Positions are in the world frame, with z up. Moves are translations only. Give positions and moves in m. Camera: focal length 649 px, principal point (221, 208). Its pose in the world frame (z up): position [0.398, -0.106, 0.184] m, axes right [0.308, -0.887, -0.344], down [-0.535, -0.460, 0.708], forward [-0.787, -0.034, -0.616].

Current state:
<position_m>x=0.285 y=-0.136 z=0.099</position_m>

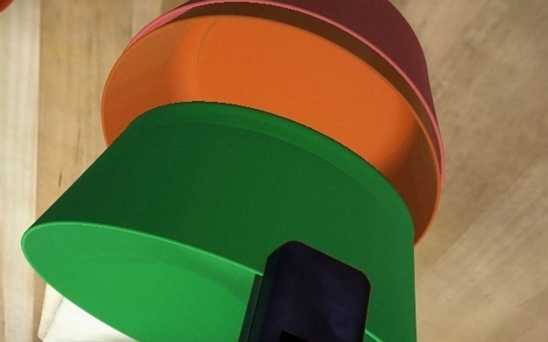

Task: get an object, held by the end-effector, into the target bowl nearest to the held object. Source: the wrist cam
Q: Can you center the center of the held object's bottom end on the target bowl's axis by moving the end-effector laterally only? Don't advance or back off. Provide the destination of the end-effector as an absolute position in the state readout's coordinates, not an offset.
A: x=0.279 y=-0.132 z=0.099
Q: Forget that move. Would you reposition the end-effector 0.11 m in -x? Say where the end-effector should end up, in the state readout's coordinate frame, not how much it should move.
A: x=0.175 y=-0.136 z=0.099
